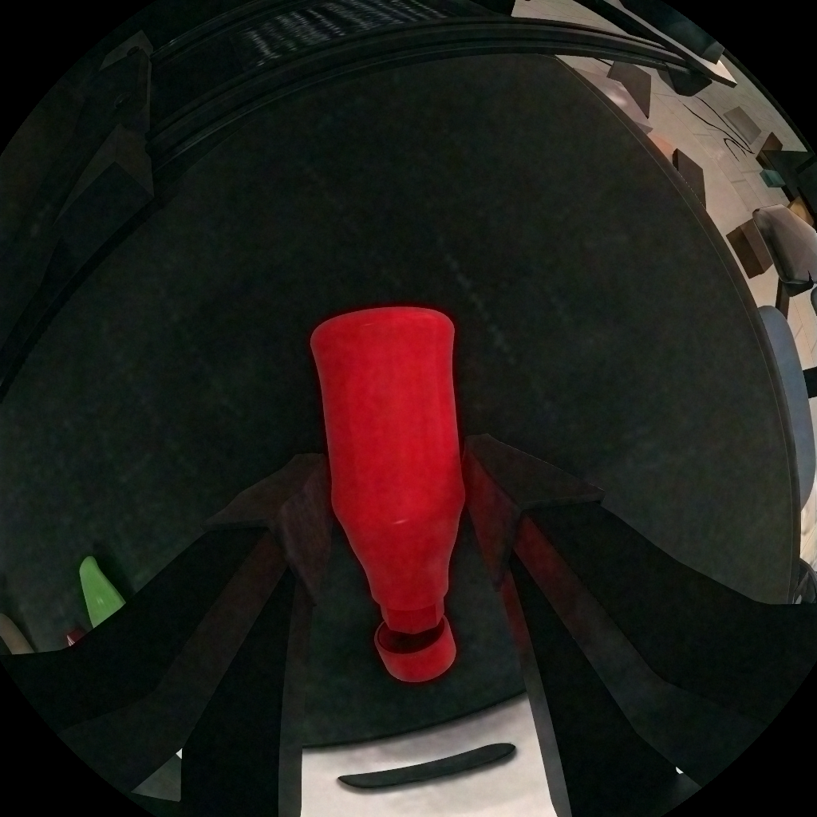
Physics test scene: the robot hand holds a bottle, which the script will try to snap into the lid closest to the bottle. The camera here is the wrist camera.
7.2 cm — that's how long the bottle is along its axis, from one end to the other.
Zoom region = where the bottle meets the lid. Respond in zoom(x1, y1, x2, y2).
zoom(280, 420, 570, 710)
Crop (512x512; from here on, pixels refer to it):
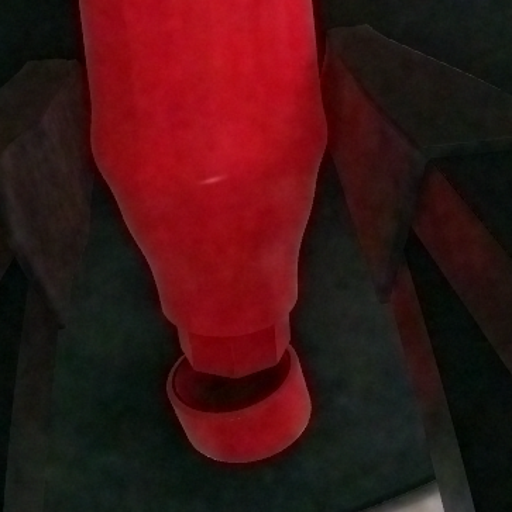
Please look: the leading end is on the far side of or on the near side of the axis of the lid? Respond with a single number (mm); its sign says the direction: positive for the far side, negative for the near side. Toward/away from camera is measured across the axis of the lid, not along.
-0.5
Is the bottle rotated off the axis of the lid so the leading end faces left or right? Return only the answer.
left
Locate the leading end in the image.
(235, 344)
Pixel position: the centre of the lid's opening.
(230, 370)
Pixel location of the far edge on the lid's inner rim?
(219, 338)
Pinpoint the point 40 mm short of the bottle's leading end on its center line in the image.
(204, 85)
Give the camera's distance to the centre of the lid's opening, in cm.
9.4 cm
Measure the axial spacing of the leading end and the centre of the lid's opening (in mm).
5.2 mm
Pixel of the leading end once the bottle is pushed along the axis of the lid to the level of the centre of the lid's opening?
(244, 368)
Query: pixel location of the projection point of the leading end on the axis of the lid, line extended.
(221, 346)
